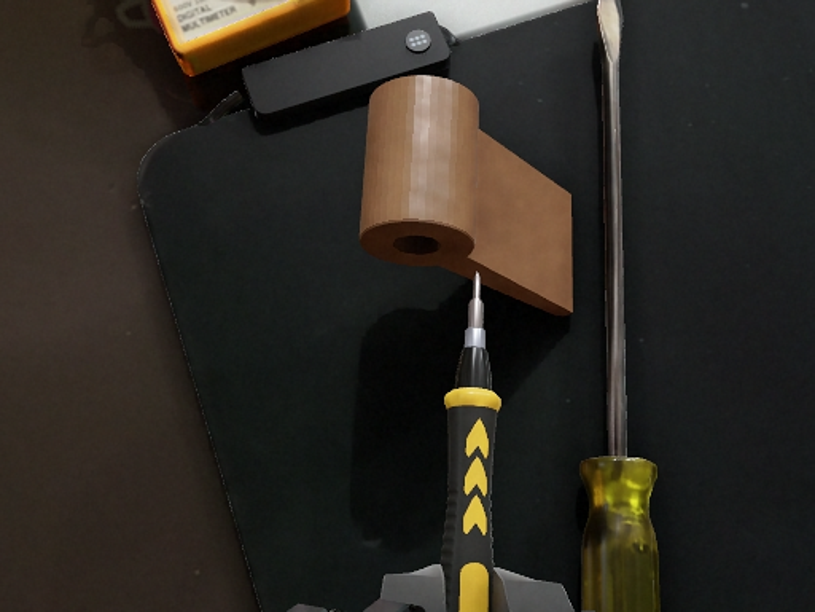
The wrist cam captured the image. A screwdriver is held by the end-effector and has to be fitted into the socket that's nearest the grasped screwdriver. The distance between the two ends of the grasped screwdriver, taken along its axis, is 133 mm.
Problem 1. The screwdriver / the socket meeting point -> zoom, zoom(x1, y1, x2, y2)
zoom(310, 120, 640, 450)
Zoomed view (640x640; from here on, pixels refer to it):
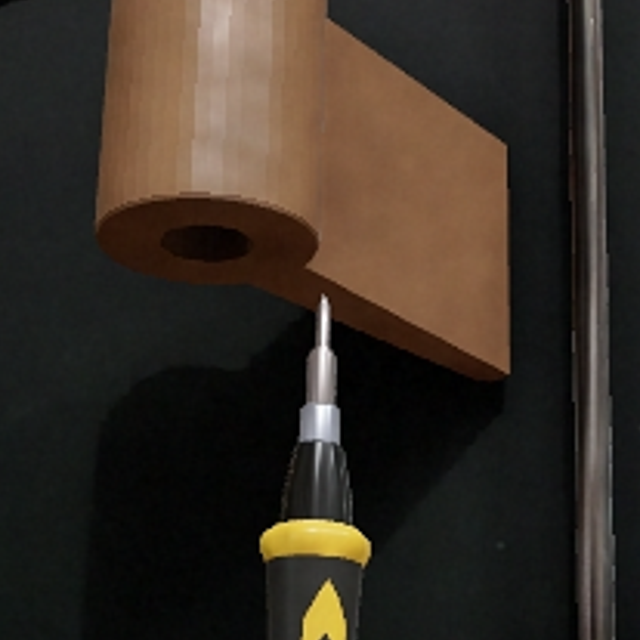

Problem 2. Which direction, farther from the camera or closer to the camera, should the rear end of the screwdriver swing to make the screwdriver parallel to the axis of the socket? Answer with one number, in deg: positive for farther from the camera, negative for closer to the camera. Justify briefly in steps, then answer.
Leading end at (324, 295)
30 mm back along its center line: (316, 504)
If it were straight, that would be at (318, 503)
The difference has a component of 0.9 px farther from the camera
At about 1.87 px/mm, that's 0.9 / 1.87 = 0.5 mm
Its rear end leans asin(0.5 / 30) = 1° that way, so its leading end points closer to the camera
=> -1

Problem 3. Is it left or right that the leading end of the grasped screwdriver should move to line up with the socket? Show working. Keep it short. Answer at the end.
Leading end at (324, 295), socket at (206, 243)
Gap along the axis ≈ 10.1 mm
Pushed straight in, it lands at (326, 229)
Its miss has a component of 118.6 px right
Scale that way ≈ 6.94 px/mm
Offset = 118.6 / 6.94 = 17.1 mm
=> left

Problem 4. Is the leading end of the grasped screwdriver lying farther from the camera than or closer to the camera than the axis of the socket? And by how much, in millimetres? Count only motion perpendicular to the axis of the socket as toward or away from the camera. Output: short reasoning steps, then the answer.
Leading end at (324, 295), socket at (206, 243)
Gap along the axis ≈ 10.1 mm
Pushed straight in, it lands at (326, 229)
Its miss has a component of 18.4 px closer to the camera
Scale that way ≈ 2.73 px/mm
Offset = 18.4 / 2.73 = 6.7 mm
=> 6.7 mm closer
